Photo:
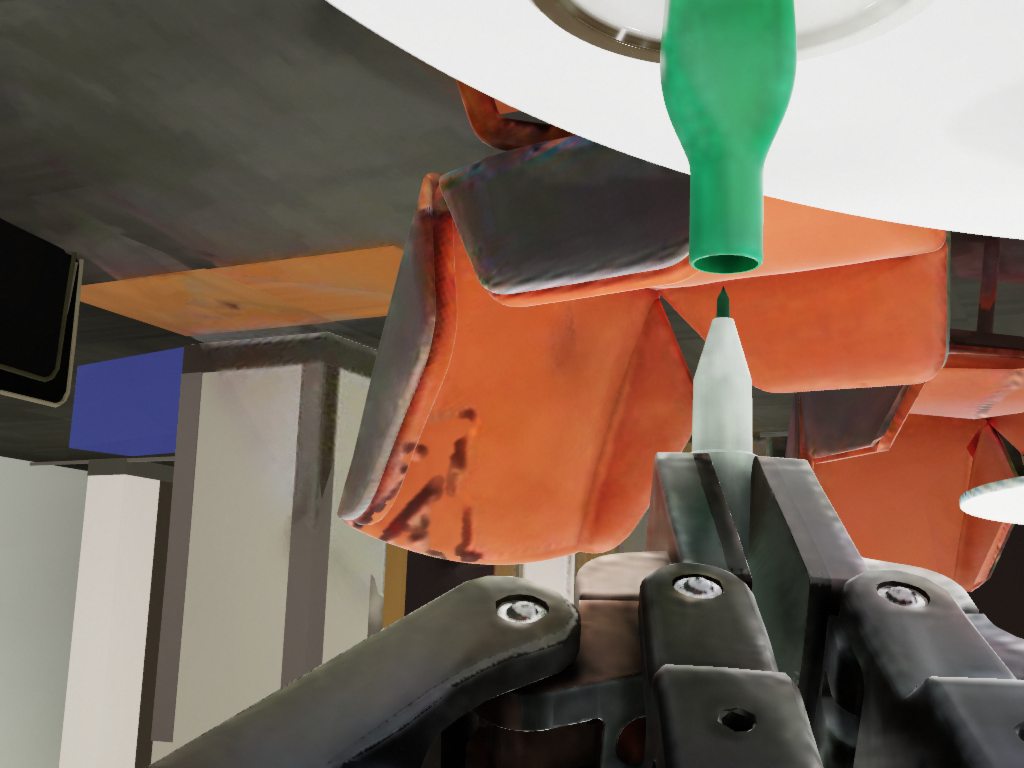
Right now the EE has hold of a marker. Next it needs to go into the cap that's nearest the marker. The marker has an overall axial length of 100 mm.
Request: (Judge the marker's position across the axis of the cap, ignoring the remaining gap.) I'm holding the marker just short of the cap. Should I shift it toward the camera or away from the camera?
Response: I should shift it away from the camera.
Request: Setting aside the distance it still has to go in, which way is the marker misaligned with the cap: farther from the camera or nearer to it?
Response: Nearer
